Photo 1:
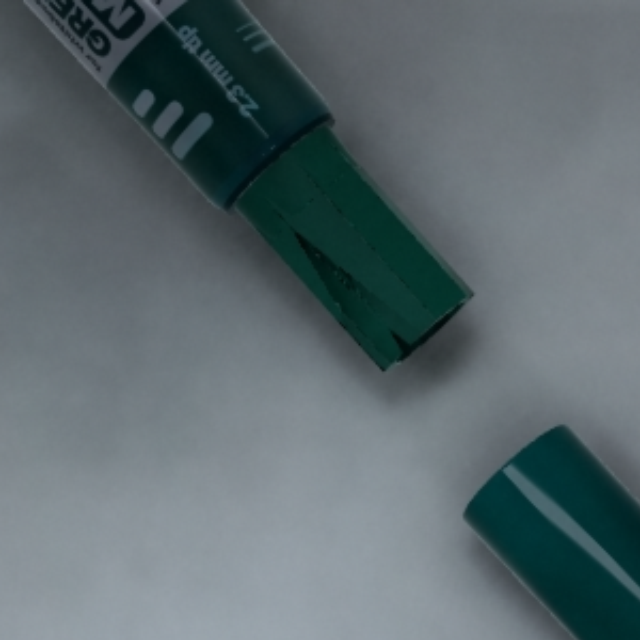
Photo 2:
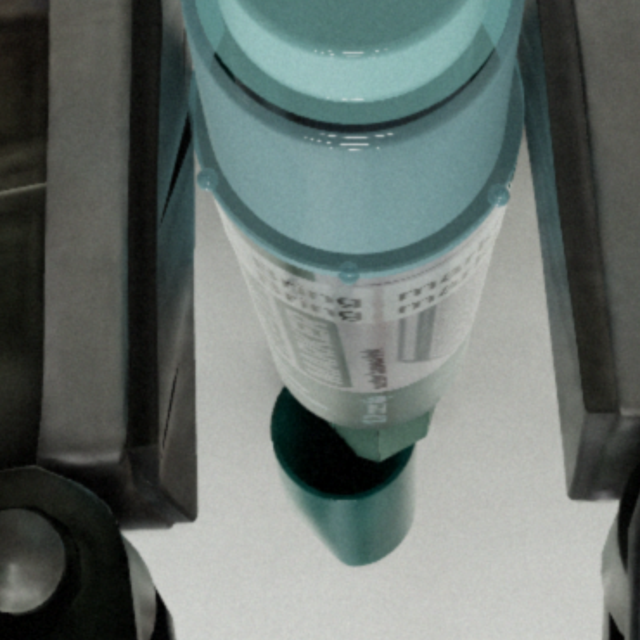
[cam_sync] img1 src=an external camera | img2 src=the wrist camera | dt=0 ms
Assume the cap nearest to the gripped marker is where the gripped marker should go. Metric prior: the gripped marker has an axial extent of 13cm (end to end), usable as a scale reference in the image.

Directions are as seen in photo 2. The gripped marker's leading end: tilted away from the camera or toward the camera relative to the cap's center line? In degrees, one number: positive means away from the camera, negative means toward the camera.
9

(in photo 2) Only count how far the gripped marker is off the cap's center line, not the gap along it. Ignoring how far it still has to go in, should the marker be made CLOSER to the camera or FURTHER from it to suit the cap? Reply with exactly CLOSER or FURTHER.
FURTHER

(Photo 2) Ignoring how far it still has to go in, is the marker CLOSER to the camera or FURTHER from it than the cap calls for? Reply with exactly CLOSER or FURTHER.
CLOSER

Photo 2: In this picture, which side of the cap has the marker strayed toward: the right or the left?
It has strayed toward the right.
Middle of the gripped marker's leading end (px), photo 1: (429, 333)
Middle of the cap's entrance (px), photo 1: (515, 471)
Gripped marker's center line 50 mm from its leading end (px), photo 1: (172, 44)
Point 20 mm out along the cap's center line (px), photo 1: (410, 359)
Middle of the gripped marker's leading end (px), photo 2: (371, 391)
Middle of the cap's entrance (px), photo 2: (344, 426)
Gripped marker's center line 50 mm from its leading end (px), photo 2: (366, 281)
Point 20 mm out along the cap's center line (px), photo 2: (339, 367)
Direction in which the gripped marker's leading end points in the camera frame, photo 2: [0.04, 0.39, 0.92]
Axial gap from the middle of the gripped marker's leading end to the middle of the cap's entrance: 20.3 mm
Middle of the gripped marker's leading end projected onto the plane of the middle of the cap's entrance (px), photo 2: (374, 449)
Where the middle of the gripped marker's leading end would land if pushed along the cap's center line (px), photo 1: (536, 447)
